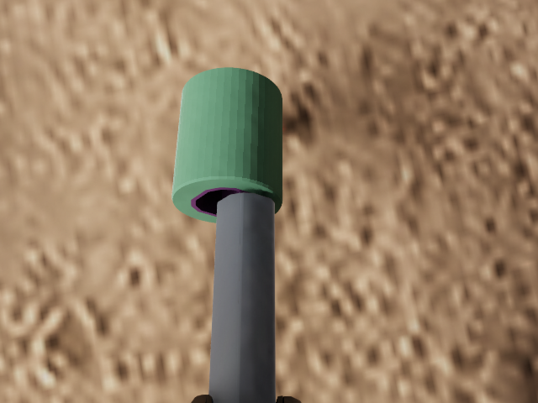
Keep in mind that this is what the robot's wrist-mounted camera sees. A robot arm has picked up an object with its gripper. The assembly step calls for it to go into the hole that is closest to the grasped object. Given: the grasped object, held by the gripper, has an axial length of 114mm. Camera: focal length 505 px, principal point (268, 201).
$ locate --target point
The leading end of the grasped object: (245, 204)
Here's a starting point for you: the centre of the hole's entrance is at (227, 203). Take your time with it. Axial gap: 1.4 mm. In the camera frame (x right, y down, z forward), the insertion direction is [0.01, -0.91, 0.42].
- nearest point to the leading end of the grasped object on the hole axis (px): (227, 209)

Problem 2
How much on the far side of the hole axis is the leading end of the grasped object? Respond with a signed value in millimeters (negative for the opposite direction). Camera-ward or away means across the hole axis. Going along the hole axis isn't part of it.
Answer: -2.9
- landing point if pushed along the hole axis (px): (245, 199)
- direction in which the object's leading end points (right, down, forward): [0.00, -0.91, 0.41]
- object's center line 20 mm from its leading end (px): (243, 296)
